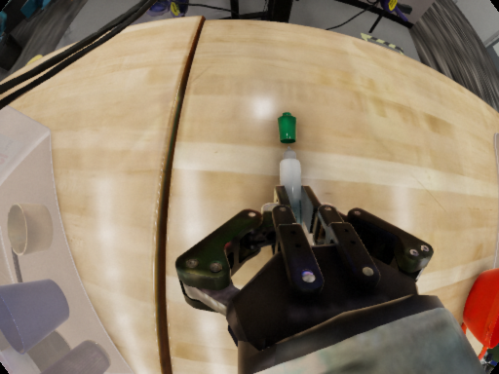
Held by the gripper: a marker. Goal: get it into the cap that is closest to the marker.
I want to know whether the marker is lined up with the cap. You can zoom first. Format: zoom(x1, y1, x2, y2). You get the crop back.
zoom(240, 110, 340, 210)
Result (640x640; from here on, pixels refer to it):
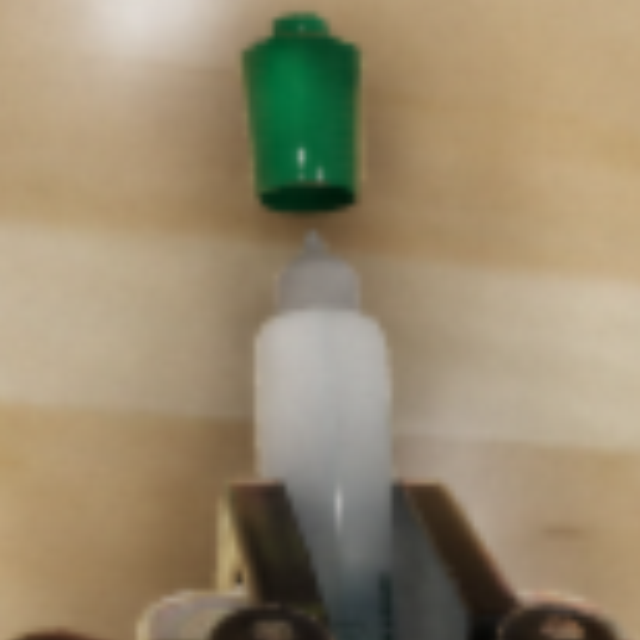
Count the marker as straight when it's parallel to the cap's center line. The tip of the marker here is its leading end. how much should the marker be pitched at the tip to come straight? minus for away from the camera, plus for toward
+11°
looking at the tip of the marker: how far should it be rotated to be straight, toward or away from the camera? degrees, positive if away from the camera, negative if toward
-11°
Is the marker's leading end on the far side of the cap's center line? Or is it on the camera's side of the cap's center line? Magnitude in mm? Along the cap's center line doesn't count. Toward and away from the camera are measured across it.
Hard to tell from this view: probably between 13.0 mm to the camera's side and 0.0 mm. A closer look or another angle would help.
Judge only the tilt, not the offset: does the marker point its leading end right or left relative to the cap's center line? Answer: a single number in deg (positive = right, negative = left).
-2
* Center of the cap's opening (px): (307, 198)
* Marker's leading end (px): (312, 232)
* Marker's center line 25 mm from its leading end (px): (322, 400)
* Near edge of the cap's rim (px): (306, 183)
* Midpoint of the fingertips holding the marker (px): (328, 547)
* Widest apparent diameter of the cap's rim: 96 px
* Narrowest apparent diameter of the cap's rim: 30 px
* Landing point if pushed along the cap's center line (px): (310, 193)
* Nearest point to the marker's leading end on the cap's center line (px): (308, 236)
